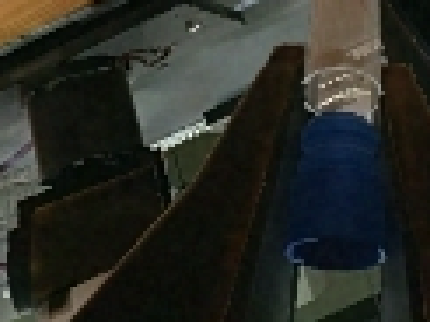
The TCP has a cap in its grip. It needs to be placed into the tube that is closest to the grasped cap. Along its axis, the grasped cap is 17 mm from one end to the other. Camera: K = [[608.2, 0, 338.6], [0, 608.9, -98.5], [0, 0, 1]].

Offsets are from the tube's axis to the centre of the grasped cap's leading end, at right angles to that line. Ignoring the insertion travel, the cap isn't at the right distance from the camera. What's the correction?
Bring it closer to the camera.
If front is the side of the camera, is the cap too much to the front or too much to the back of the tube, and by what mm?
Too much to the back, 2.1 mm.
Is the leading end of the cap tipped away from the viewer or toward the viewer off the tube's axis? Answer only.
toward
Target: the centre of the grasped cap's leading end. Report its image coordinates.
[340, 126]
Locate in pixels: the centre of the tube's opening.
[340, 94]
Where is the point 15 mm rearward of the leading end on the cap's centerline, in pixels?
[335, 239]
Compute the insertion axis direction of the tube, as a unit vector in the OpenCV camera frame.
[0.04, -0.57, 0.82]
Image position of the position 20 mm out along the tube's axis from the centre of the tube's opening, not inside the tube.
[334, 232]
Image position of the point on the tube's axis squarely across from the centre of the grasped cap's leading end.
[339, 117]
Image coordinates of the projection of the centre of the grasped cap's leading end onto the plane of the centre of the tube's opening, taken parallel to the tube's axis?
[341, 103]
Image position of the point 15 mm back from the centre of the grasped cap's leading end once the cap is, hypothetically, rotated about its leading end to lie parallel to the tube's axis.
[335, 231]
